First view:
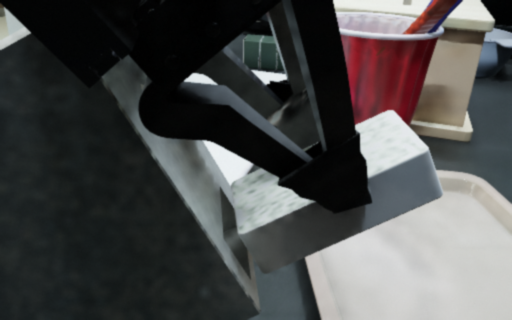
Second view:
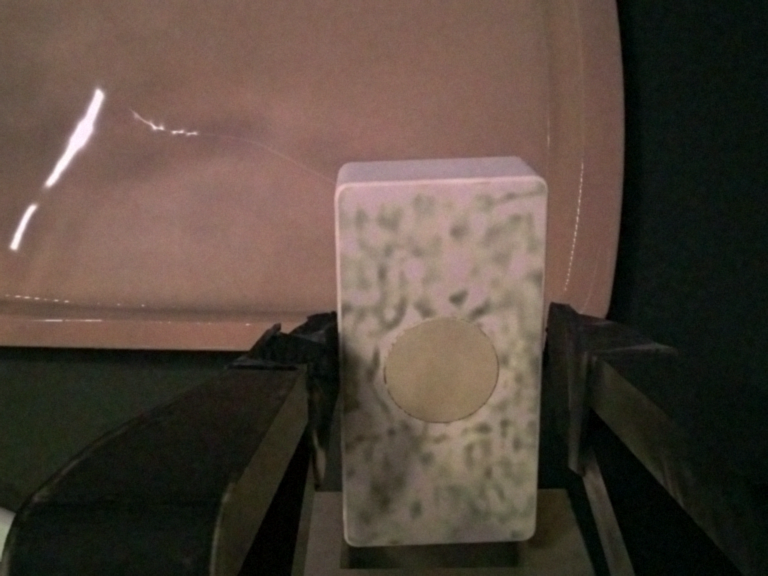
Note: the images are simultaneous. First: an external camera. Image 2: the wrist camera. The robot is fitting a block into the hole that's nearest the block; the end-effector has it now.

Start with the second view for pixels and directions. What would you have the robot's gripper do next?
It's lined up and straight, so push it straight in.
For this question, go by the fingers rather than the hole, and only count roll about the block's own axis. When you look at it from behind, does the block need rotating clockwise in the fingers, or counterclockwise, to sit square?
clockwise
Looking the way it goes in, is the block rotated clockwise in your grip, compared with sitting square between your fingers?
No
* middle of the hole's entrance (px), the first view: [234, 230]
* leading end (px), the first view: [245, 226]
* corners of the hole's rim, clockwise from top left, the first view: [219, 185], [243, 223], [251, 280], [223, 239]
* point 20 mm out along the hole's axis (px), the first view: [281, 208]
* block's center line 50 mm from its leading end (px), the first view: [365, 171]
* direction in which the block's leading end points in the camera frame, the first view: [-0.90, 0.43, 0.11]
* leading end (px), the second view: [435, 514]
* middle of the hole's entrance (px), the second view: [433, 533]
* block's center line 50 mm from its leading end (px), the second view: [433, 279]
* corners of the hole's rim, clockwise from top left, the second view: [345, 504], [518, 502], [533, 566], [339, 569]
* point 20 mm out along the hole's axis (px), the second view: [433, 447]
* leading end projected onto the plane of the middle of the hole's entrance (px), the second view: [435, 532]
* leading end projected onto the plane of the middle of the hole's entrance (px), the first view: [235, 231]
